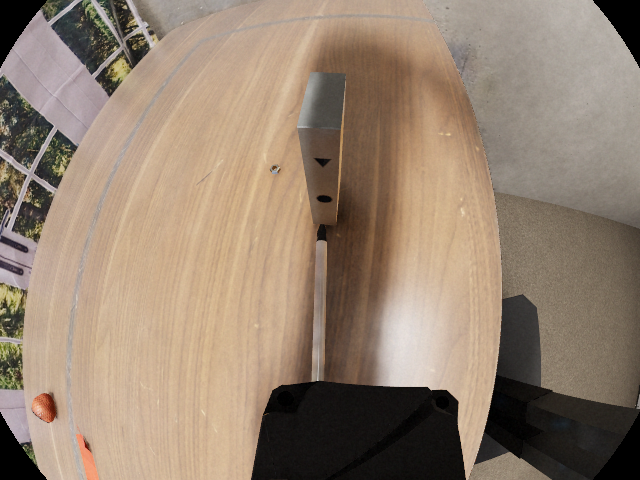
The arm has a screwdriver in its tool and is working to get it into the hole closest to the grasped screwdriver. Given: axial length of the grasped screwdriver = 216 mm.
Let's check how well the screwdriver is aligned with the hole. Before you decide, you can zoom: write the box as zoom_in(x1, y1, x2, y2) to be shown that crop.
zoom_in(270, 170, 390, 290)
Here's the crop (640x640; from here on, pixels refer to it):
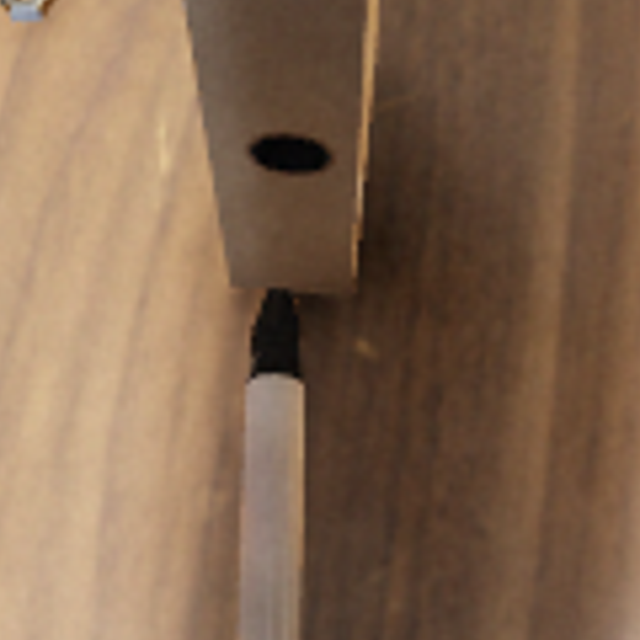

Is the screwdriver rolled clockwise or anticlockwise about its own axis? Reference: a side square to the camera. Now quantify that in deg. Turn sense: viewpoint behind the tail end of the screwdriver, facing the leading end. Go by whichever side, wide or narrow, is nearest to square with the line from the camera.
Can't tell exactly from this view: probably between 17 degrees clockwise and 26 degrees anticlockwise. A closer look or another angle would help.

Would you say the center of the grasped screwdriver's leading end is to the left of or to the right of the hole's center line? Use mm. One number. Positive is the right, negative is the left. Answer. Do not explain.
+0.5

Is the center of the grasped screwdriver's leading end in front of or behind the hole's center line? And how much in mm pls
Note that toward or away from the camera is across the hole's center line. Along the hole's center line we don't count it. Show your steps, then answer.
Leading end at (277, 292), hole at (290, 154)
Gap along the axis ≈ 19.8 mm
Pushed straight in, it lands at (297, 130)
Its miss has a component of 25.4 px toward the viewer
Scale that way ≈ 4.1 px/mm
Offset = 25.4 / 4.1 = 6.2 mm
So: In front, 6.2 mm

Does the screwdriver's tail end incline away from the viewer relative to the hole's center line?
No

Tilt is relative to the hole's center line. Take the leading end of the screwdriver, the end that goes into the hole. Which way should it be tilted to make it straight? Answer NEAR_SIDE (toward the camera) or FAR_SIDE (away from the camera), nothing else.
NEAR_SIDE

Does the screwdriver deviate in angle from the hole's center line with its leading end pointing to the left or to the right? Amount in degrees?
Left, 5 degrees

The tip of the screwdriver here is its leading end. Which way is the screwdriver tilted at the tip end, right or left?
Left

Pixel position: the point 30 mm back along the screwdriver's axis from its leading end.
(269, 564)

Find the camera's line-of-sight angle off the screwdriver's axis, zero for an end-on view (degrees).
62 degrees

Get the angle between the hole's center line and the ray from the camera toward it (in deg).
62 degrees

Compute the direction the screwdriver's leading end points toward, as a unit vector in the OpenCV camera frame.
[0.03, -0.91, 0.41]

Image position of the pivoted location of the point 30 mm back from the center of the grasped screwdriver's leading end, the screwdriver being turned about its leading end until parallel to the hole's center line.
(244, 570)

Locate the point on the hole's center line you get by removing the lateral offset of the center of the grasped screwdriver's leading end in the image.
(271, 312)
